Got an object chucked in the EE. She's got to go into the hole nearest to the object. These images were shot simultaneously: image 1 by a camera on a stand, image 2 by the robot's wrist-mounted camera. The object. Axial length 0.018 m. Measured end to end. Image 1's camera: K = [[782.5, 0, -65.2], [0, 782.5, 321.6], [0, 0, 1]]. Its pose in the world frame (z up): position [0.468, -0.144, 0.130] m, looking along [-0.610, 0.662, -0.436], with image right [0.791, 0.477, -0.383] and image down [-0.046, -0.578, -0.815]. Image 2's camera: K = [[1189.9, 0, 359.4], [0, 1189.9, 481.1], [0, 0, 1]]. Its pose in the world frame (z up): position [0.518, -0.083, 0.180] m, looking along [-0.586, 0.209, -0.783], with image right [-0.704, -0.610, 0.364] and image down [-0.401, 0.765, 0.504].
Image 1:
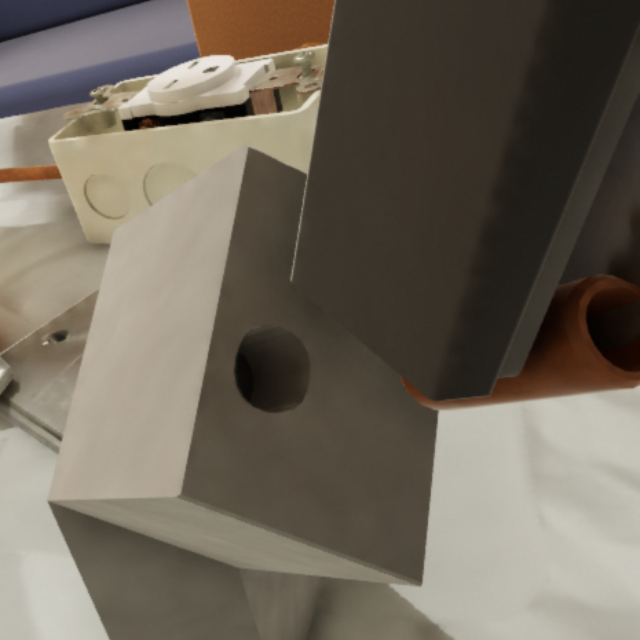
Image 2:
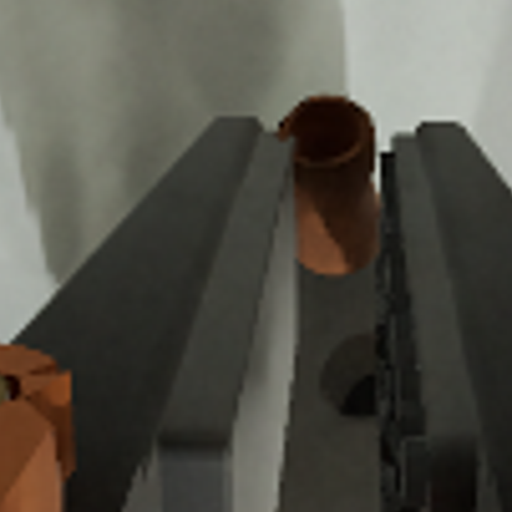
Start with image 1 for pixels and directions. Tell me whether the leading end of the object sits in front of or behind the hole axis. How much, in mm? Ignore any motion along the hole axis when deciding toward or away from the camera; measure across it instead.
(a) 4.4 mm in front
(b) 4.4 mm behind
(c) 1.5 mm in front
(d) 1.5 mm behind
c
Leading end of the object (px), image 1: [431, 366]
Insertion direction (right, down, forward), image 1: [-0.29, 0.22, 0.93]
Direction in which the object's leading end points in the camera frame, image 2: [0.06, 0.36, 0.93]
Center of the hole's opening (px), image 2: [369, 374]
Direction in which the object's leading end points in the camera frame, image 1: [-0.17, 0.21, 0.96]
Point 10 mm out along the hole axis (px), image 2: [352, 333]
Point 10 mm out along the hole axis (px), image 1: [335, 352]
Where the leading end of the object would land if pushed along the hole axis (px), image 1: [270, 397]
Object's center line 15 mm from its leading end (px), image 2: [328, 148]
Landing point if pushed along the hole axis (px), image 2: [379, 346]
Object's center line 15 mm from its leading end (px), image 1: [587, 334]
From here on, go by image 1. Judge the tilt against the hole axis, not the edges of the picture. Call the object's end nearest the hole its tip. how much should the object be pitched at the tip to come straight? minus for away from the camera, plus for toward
+7°
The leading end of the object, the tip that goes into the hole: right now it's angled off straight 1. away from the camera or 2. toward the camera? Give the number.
1
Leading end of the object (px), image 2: [341, 243]
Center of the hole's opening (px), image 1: [272, 368]
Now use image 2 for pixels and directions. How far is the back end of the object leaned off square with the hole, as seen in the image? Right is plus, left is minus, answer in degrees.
7°
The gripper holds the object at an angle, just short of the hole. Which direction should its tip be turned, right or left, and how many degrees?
Right, 7 degrees
